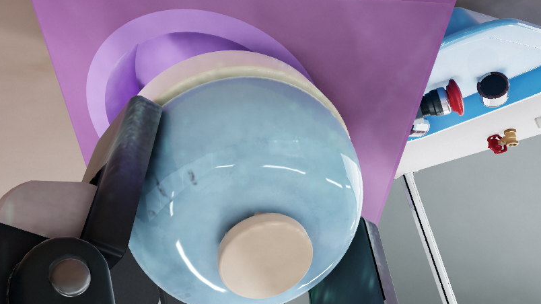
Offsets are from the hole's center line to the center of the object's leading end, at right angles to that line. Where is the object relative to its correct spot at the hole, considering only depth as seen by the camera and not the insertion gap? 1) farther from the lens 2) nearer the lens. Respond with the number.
2
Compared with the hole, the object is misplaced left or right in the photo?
Right
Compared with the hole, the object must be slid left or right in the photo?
Left
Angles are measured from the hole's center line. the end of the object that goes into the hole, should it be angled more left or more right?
right
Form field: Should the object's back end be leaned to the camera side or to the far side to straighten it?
The back end should be leaned 21° to the far side.
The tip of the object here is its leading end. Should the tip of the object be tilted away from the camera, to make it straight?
No
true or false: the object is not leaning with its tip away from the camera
false
